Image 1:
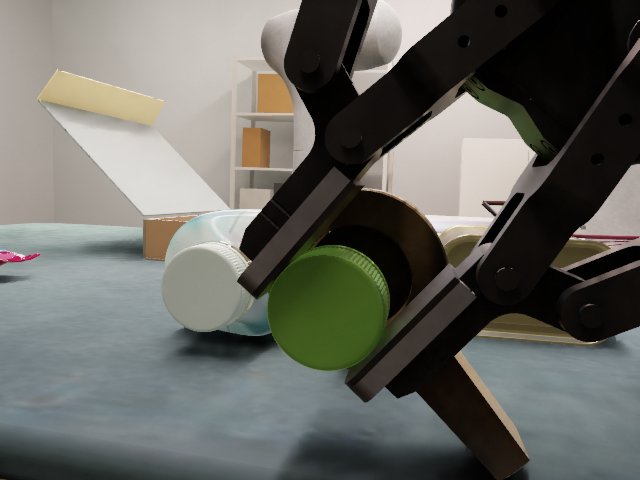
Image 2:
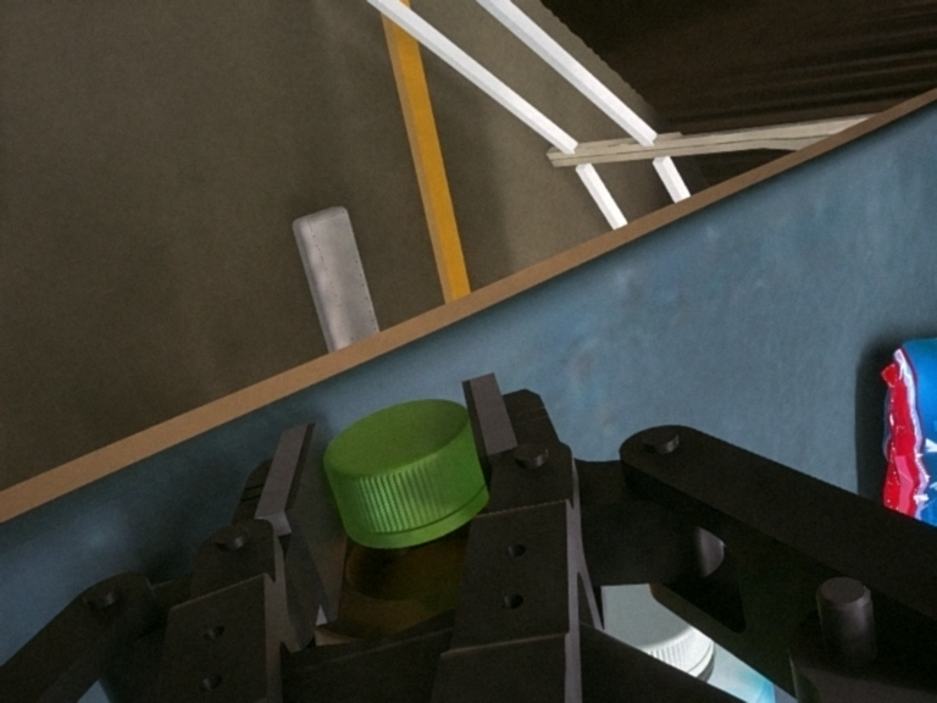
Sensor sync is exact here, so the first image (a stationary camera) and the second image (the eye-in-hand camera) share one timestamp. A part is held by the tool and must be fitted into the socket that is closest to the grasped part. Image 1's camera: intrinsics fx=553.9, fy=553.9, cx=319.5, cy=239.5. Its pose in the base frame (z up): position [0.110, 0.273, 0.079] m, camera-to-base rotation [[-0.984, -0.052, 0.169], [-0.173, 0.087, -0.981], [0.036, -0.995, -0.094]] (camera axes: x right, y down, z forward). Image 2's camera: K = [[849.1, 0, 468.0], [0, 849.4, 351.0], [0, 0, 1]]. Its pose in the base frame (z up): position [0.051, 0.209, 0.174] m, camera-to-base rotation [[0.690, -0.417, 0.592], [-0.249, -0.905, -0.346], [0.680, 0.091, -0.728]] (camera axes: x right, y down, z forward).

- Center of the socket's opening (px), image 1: (355, 280)
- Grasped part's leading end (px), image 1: (333, 300)
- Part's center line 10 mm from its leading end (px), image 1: (328, 308)
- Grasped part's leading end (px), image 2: (419, 502)
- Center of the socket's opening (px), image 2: (423, 546)
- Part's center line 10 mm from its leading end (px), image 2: (404, 458)
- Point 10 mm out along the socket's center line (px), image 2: (409, 502)
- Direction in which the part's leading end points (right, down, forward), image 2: [0.26, 0.90, 0.34]
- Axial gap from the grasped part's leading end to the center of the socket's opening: 5.6 mm
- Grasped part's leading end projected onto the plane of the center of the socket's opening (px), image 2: (426, 526)
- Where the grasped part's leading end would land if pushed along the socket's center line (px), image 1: (336, 296)
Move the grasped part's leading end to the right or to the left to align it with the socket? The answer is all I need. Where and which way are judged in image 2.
Left
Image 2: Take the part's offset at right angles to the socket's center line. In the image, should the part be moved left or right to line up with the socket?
Left
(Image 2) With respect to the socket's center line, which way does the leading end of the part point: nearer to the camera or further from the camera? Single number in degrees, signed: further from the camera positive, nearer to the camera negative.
-1
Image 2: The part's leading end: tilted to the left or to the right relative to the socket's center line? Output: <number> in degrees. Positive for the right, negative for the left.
1
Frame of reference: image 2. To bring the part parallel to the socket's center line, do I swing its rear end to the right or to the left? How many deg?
1 degree right
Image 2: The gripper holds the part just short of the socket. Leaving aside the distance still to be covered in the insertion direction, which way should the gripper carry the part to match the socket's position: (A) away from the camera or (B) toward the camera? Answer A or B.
B
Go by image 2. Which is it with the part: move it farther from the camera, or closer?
Move it closer to the camera, 6.7 mm.
